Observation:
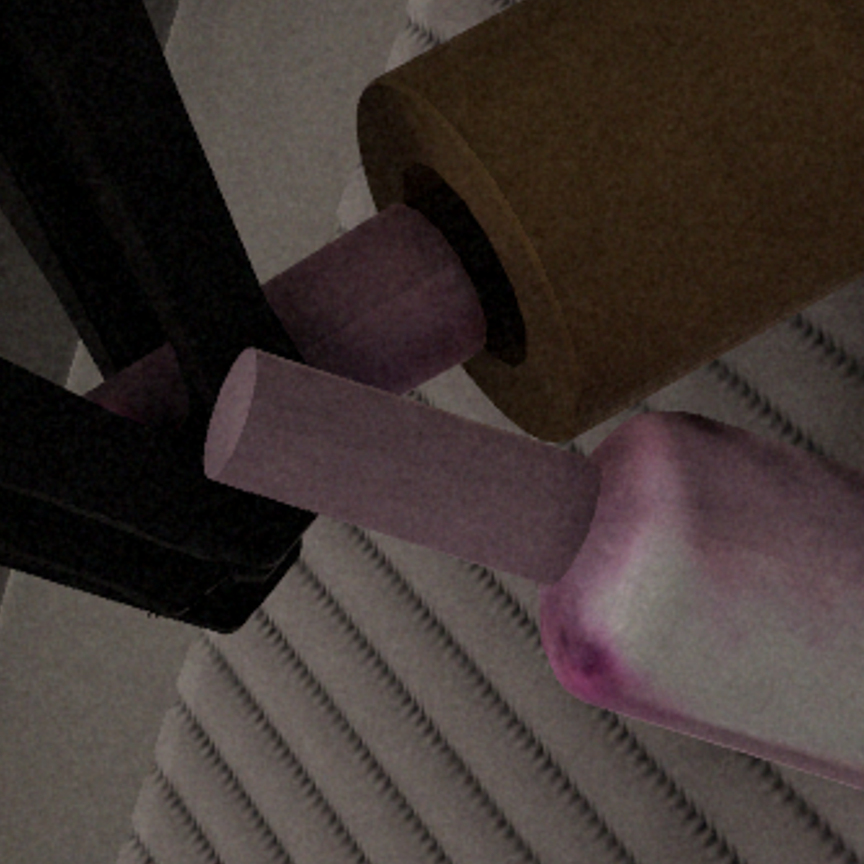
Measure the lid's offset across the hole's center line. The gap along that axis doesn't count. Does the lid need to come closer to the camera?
Yes.

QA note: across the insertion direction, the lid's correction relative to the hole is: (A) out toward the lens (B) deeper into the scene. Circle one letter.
A

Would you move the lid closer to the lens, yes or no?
Yes

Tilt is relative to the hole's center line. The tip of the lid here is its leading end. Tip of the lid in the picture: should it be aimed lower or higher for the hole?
lower

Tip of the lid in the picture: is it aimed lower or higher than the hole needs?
higher

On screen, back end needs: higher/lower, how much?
Higher, 1.5°
